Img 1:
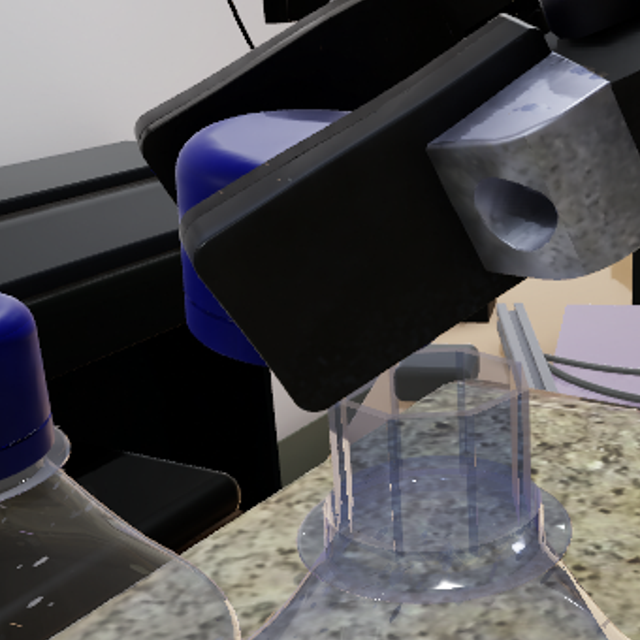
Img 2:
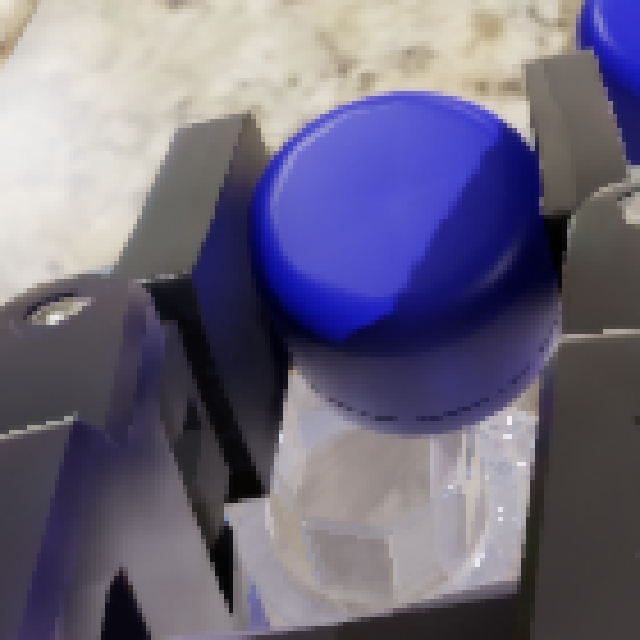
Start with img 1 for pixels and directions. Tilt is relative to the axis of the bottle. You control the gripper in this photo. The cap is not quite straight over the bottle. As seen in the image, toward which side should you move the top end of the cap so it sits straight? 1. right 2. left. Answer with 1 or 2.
2
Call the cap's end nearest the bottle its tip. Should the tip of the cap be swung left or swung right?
It should be swung right.
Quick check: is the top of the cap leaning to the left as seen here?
No.
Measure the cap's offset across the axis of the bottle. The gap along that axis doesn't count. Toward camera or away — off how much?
4.1 mm away from the camera.
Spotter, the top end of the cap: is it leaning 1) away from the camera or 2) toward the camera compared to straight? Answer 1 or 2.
2
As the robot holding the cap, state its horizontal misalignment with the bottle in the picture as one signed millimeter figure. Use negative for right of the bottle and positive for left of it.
+11.8 mm
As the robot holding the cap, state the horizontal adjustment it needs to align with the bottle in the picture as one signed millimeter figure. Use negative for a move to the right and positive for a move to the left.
-11.8 mm
